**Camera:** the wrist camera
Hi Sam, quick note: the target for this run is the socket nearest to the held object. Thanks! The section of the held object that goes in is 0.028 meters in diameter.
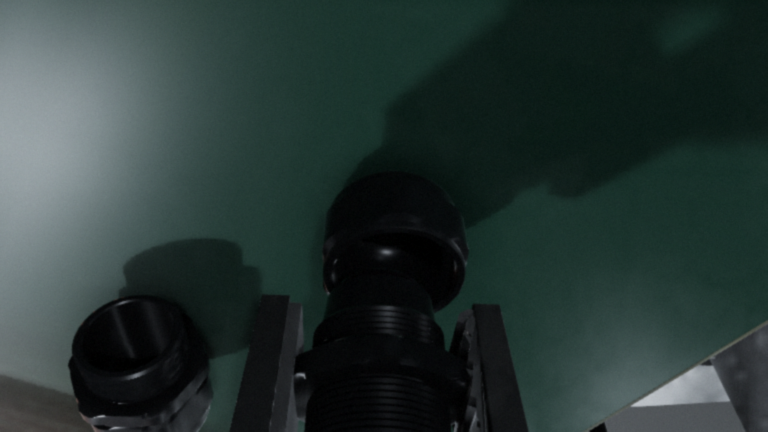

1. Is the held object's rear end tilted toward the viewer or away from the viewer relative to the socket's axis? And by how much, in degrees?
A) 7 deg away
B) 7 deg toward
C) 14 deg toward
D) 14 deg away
A

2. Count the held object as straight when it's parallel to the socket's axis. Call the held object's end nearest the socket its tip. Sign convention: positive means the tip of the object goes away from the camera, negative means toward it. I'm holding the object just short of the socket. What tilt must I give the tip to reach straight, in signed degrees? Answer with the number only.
7

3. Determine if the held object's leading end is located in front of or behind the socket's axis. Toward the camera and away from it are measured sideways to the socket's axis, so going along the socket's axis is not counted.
behind

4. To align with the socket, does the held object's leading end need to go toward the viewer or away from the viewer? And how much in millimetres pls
toward, 1.5 mm
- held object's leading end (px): [379, 290]
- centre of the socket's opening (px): [394, 278]
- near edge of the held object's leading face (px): [378, 265]
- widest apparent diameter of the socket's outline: 123 px
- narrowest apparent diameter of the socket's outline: 83 px
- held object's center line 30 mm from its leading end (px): [378, 398]
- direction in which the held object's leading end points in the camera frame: [0.00, -0.75, 0.66]
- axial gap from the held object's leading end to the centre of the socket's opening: 2.7 mm
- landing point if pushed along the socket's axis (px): [379, 282]
